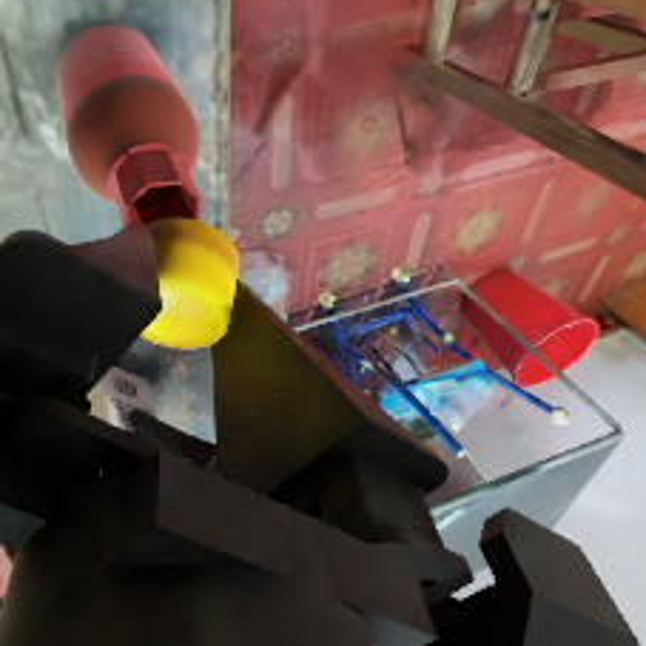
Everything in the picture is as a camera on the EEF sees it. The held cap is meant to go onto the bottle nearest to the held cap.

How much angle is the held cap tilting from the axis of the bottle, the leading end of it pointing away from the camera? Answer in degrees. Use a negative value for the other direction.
-2.5
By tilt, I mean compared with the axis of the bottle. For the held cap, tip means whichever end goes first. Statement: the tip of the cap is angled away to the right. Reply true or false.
true
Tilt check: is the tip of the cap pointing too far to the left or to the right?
right
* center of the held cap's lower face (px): (186, 250)
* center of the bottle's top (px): (163, 215)
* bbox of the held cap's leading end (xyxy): [137, 214, 237, 282]
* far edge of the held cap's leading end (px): (200, 283)
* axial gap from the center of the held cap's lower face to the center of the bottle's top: 18 mm
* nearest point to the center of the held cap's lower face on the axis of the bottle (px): (175, 246)
